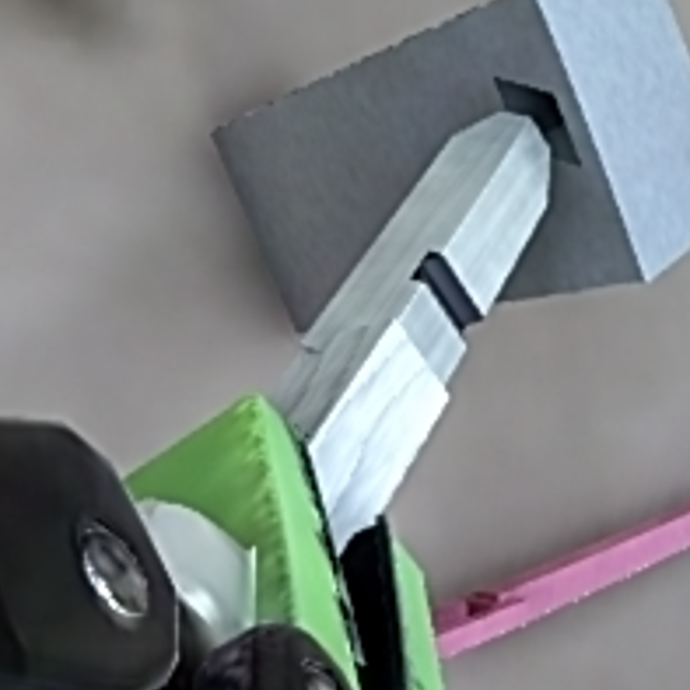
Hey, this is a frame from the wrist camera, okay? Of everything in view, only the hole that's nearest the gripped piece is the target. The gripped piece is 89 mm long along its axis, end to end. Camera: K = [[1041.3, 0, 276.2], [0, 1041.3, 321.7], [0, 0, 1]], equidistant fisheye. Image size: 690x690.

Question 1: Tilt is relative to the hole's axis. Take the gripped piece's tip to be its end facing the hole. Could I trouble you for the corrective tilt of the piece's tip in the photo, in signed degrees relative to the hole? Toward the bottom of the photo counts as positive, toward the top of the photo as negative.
+17°
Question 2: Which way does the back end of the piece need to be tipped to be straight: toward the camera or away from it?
The back end needs to be tipped away from the camera.
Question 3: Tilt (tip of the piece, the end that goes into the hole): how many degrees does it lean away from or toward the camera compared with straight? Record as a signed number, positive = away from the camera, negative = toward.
8°
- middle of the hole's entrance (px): (537, 120)
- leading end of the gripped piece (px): (525, 130)
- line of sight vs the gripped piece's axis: 36°
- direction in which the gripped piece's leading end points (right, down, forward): [0.49, -0.63, 0.61]
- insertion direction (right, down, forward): [0.73, -0.42, 0.54]
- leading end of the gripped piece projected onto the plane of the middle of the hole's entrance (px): (538, 124)
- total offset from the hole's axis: 0.5 mm
